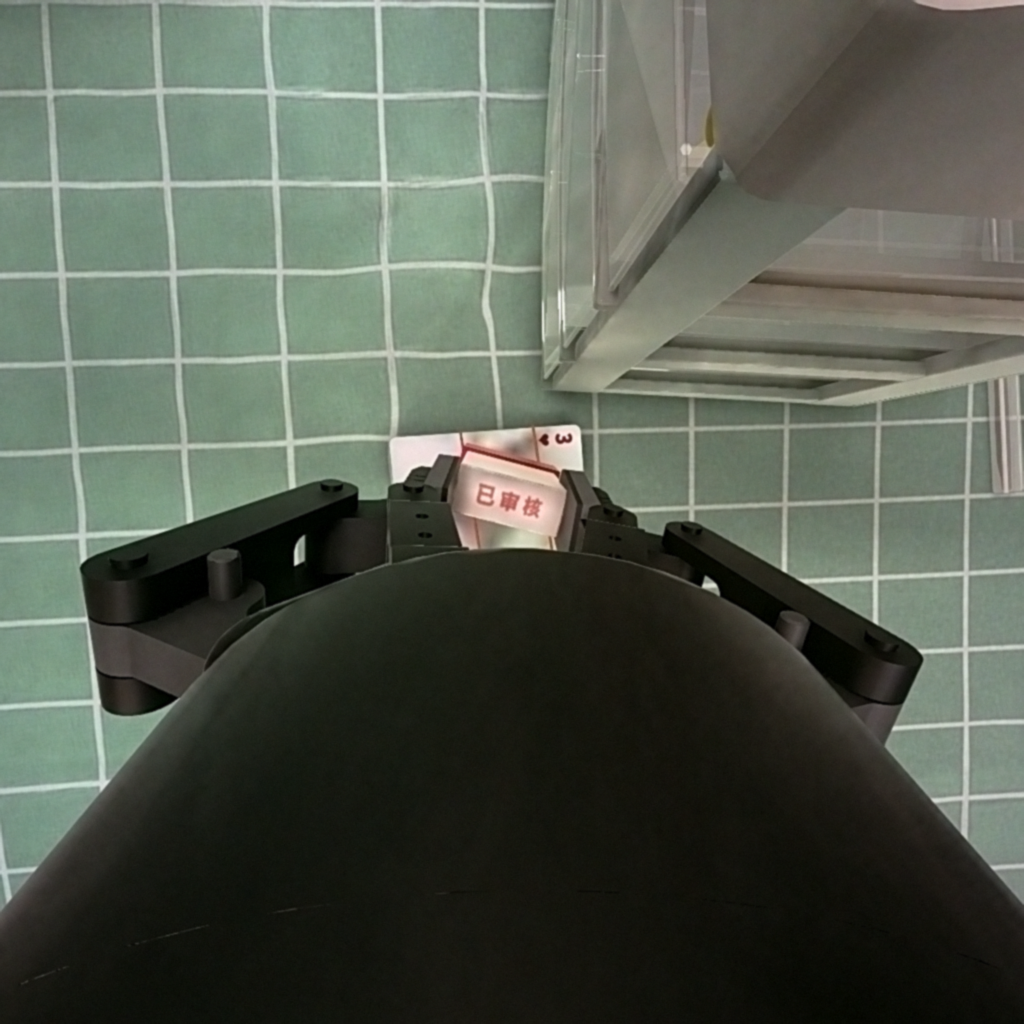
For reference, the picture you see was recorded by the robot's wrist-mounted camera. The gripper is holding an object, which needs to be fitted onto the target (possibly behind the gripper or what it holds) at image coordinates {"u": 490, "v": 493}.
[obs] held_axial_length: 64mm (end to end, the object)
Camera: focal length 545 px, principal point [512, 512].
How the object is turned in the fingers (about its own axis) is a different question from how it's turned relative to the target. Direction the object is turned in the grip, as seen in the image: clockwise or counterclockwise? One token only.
clockwise

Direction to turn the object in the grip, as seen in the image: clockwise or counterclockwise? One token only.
counterclockwise

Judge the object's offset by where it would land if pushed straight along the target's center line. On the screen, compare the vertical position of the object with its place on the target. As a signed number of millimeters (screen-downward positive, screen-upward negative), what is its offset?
-8 mm

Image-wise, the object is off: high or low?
High

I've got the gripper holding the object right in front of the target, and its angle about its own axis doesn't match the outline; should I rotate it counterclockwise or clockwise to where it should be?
Rotate it 19° counterclockwise.

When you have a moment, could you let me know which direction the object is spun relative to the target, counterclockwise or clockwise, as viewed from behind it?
Clockwise

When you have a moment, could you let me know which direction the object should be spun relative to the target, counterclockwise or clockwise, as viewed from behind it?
Counterclockwise

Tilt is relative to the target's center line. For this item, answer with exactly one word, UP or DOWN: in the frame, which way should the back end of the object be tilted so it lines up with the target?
UP

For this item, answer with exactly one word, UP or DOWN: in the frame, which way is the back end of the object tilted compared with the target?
DOWN

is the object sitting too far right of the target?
yes

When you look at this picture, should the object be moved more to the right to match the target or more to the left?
left
